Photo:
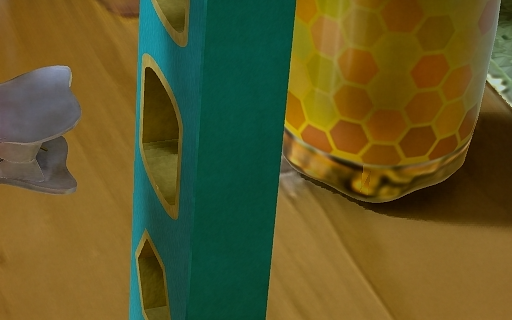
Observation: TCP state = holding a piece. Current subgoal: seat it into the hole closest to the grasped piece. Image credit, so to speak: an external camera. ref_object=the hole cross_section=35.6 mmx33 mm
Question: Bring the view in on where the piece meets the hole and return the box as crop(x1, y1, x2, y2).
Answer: crop(0, 0, 290, 290)
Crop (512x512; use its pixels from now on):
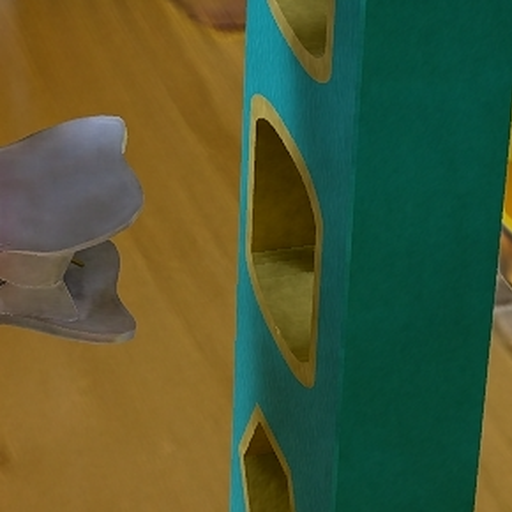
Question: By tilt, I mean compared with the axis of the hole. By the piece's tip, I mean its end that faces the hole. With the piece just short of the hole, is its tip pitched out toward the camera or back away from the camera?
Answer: Out toward the camera
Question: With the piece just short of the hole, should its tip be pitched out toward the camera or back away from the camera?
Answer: Back away from the camera
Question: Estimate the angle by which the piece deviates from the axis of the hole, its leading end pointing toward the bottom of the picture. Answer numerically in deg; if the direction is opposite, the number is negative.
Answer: 3
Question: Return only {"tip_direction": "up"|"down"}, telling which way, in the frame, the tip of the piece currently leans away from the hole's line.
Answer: {"tip_direction": "down"}
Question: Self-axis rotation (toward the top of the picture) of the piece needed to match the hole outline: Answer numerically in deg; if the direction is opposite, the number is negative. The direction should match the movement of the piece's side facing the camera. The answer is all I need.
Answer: 8
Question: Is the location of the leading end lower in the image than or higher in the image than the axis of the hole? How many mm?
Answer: 5.3 mm higher
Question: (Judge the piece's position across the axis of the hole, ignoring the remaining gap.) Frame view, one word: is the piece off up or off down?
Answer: up
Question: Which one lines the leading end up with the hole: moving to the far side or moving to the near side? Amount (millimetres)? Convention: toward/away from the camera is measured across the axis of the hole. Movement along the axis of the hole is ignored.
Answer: 2.8 mm to the far side
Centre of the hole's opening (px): x=282, y=240
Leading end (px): x=131, y=227
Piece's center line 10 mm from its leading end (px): x=69, y=232
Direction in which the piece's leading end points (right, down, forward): [0.96, -0.08, 0.26]
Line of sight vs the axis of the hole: 75°
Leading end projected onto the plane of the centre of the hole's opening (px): x=282, y=207
